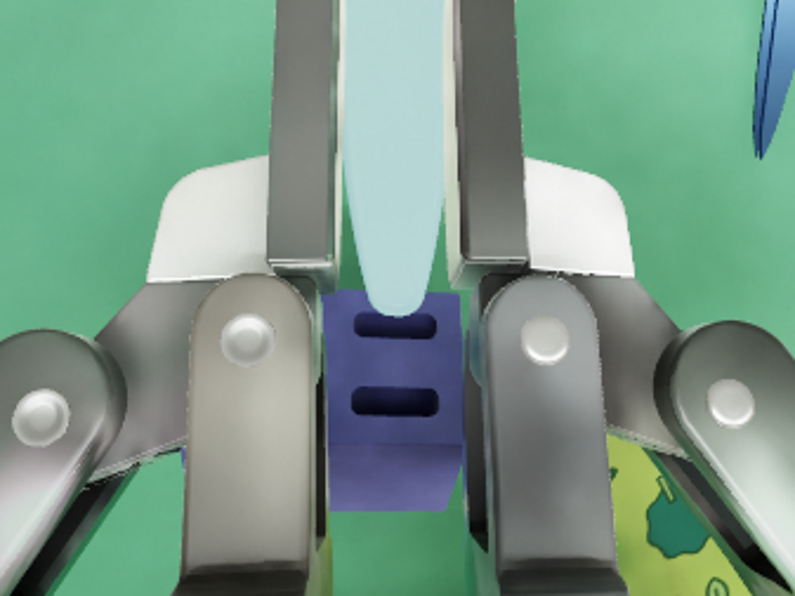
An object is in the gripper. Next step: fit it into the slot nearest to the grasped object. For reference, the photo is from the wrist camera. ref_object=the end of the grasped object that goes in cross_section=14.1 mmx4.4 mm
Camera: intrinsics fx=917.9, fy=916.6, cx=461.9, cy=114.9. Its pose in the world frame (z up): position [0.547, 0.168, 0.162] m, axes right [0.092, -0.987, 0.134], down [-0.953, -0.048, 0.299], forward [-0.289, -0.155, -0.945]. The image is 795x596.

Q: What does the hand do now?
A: Tilt the object's rear end 6° to the right and 4° nearer to the camera, pivoting on its leading end. Roll it 3° anticlockwise, as seen from its rear end. Move the object 2 mm nearer to the camera. Then guide it straight in.
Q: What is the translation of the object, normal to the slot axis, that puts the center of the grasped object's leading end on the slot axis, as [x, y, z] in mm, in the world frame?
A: [-1.2, 0.2, 2.0]
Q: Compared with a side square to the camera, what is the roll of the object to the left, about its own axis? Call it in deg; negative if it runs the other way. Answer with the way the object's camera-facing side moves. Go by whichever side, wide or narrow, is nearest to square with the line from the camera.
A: 2
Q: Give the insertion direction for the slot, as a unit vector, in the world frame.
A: [-0.87, 0.00, -0.50]
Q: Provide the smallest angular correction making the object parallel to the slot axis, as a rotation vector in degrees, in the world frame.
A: [3, -5, -5]
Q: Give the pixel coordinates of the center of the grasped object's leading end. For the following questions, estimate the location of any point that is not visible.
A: (396, 312)
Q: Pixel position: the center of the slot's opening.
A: (395, 325)
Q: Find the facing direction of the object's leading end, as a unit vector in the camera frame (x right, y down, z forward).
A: [-0.05, 0.74, 0.67]
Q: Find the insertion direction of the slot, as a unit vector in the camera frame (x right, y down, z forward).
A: [-0.15, 0.68, 0.72]
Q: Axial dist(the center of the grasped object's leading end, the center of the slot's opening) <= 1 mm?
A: Yes
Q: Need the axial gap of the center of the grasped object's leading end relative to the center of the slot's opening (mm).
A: 1 mm
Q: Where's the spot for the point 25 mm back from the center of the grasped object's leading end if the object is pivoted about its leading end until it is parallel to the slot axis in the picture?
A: (411, 229)
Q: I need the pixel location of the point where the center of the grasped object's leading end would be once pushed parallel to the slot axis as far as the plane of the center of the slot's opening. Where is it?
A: (396, 313)
